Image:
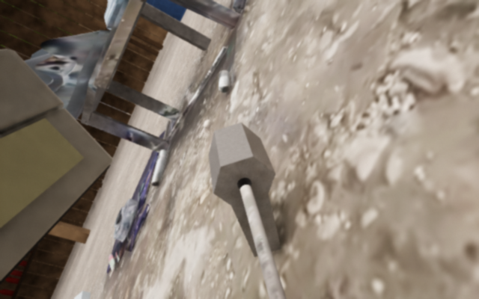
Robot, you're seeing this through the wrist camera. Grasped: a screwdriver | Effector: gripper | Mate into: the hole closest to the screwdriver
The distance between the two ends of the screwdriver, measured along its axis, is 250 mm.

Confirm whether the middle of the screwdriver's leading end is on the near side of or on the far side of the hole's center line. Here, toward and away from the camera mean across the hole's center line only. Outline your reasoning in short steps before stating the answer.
Leading end at (245, 189), hole at (244, 183)
Gap along the axis ≈ 8.5 mm
Pushed straight in, it lands at (243, 182)
Its miss has a component of 1.9 px to the near side
Scale that way ≈ 1.09 px/mm
Offset = 1.9 / 1.09 = 1.7 mm
Answer: near side
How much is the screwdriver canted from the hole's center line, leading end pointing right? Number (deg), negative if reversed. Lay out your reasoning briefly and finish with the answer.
Leading end at (245, 189)
50 mm back along its center line: (262, 245)
If it were straight, that would be at (259, 240)
The difference has a component of 1.6 px right
At about 1.71 px/mm, that's 1.6 / 1.71 = 0.9 mm
Its rear end leans asin(0.9 / 50) = 1° that way, so its leading end points left
Answer: -1
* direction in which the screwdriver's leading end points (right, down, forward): [-0.18, -0.57, 0.80]
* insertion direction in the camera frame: [-0.14, -0.49, 0.86]
